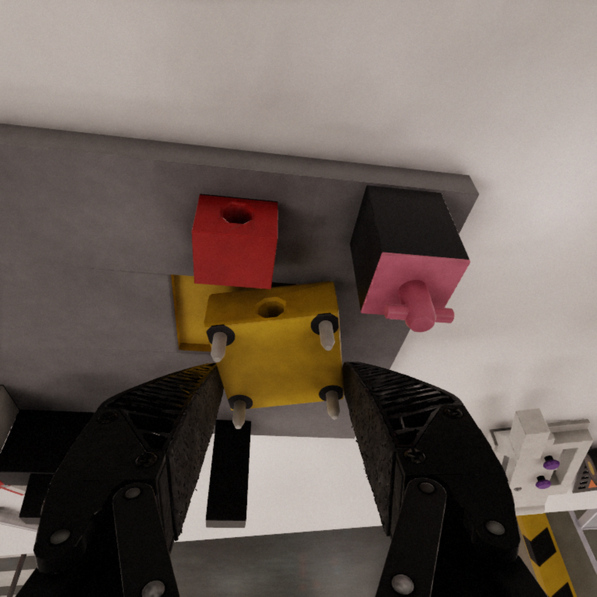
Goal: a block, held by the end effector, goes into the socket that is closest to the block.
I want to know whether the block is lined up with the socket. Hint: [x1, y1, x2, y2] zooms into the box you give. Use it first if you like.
[120, 120, 470, 470]
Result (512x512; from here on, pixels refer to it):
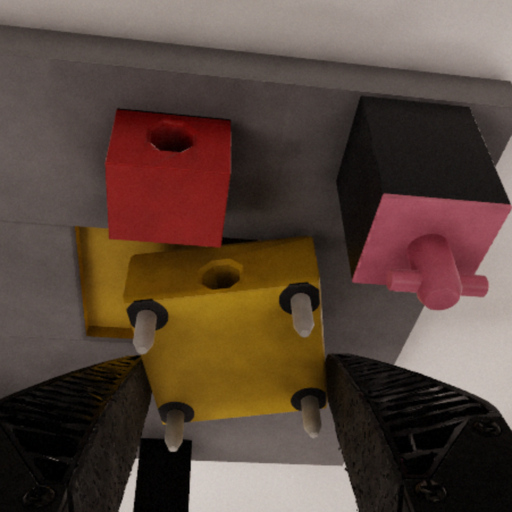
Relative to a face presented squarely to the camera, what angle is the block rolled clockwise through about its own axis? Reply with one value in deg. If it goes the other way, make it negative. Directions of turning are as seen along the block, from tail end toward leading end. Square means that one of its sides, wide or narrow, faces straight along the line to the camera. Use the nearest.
-7
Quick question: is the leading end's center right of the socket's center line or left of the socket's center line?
Right
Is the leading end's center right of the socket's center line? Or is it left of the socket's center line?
Right
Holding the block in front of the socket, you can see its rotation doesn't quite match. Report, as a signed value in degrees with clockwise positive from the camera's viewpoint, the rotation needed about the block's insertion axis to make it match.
+13 degrees
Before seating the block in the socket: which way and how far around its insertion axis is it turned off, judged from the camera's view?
counterclockwise 13°
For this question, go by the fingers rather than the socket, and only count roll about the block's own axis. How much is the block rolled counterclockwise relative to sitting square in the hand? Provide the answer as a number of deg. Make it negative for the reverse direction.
+7
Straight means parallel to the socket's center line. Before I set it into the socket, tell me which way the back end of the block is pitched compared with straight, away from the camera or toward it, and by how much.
Toward the camera by 9°
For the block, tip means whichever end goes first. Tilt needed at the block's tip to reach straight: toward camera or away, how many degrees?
Toward, 9°
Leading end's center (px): [232, 309]
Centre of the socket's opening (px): [166, 294]
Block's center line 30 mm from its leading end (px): [233, 395]
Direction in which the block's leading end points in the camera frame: [-0.04, -0.62, 0.79]
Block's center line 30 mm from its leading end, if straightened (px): [232, 407]
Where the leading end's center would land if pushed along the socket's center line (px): [233, 294]
